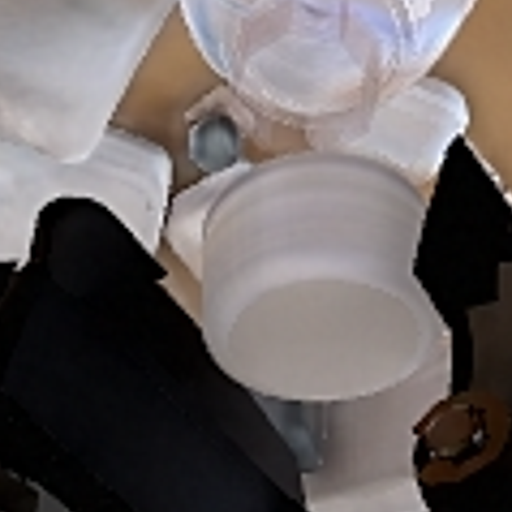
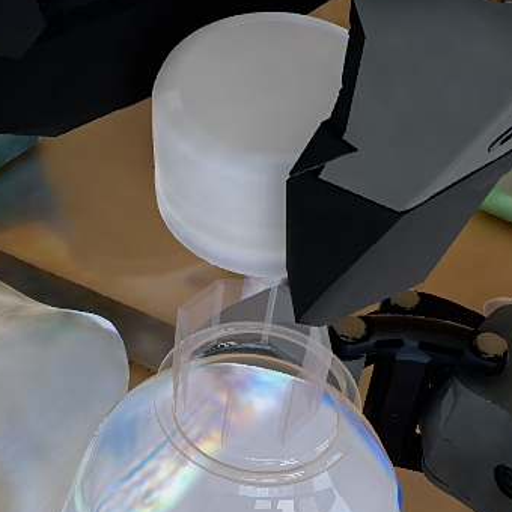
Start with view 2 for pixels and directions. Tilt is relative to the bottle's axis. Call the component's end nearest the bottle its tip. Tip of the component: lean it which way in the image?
Left
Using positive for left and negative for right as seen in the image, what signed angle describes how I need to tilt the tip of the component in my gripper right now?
5°
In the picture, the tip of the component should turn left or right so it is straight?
left
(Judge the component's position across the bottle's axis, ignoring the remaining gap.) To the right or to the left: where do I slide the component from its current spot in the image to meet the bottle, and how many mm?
To the right, 0.8 mm
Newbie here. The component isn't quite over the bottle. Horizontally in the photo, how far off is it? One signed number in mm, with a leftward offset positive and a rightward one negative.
+0.8 mm
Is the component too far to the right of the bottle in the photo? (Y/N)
N
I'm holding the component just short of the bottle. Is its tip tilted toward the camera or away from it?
Away from the camera.
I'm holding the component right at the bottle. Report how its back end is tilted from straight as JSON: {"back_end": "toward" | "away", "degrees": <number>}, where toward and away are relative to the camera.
{"back_end": "toward", "degrees": 8}
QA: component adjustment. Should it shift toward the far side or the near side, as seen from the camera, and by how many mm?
Far side, 4.4 mm
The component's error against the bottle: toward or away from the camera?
Toward
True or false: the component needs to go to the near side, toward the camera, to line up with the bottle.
False
